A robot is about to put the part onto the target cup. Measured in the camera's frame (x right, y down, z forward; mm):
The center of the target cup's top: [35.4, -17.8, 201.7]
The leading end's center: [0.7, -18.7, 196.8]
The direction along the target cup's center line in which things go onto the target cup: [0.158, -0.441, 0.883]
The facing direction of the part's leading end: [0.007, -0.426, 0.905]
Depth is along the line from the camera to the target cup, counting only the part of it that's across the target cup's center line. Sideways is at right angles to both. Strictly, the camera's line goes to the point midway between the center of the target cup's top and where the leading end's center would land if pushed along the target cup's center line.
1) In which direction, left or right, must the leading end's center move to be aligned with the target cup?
Right
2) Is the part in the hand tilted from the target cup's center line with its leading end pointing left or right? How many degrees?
8.4 deg left
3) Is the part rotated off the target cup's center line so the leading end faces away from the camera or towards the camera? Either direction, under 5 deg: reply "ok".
ok
